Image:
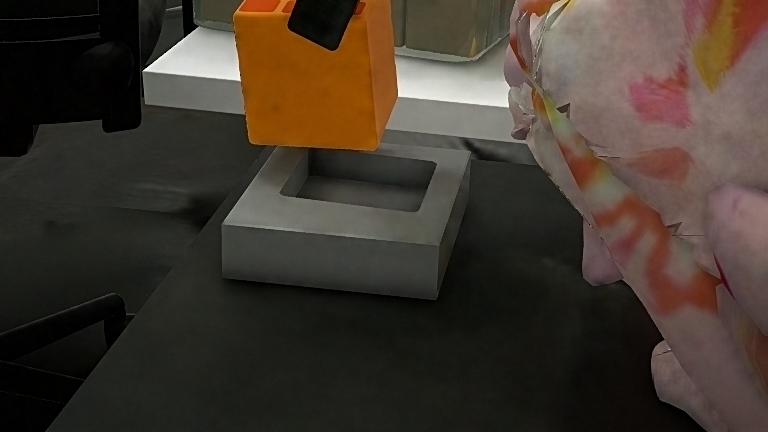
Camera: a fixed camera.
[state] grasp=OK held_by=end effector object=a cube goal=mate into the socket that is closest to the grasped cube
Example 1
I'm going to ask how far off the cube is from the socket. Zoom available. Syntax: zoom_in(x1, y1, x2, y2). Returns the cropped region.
zoom_in(130, 0, 540, 410)
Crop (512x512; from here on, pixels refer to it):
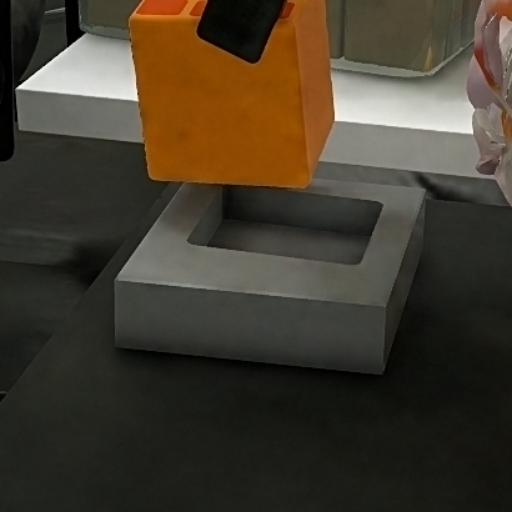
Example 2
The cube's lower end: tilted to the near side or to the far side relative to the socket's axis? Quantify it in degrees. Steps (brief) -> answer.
If it were straight, the cube would be seen about 71° from end-on
It's seen about 67° from end-on
Its back end leans 71 - 67 = 4° to the near side, so its lower end points to the far side
Answer: 4° to the far side
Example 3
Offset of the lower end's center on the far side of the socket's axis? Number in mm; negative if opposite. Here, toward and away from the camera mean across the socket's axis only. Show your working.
Lower end at [244, 152], socket at [288, 222]
Gap along the axis ≈ 15.1 mm
Pushed straight in, it lands at [243, 194]
Its miss has a component of 26.3 px to the far side
Scale that way ≈ 1.06 px/mm
Offset = 26.3 / 1.06 = 24.8 mm
Answer: 24.8
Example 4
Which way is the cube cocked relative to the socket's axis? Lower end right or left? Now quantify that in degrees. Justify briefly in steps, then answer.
Lower end at [244, 152]
30 mm back along its center line: [237, 68]
If it were straight, that would be at [246, 66]
The difference has a component of 8.2 px left
At about 3.04 px/mm, that's 8.2 / 3.04 = 2.7 mm
Its back end leans asin(2.7 / 30) = 5° that way, so its lower end points right
Answer: 5° right
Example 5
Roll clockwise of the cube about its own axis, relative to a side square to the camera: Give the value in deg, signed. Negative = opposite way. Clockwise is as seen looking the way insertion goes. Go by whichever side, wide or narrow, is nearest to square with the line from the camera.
13
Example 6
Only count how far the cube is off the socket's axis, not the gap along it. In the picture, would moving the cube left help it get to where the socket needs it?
No
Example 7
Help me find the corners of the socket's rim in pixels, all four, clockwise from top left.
[223, 183], [386, 198], [359, 265], [181, 248]
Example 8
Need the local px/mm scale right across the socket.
3.1
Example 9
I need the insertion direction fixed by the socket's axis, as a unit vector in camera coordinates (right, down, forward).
[-0.03, 0.92, 0.38]
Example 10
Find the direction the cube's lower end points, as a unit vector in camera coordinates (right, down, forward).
[0.06, 0.89, 0.45]
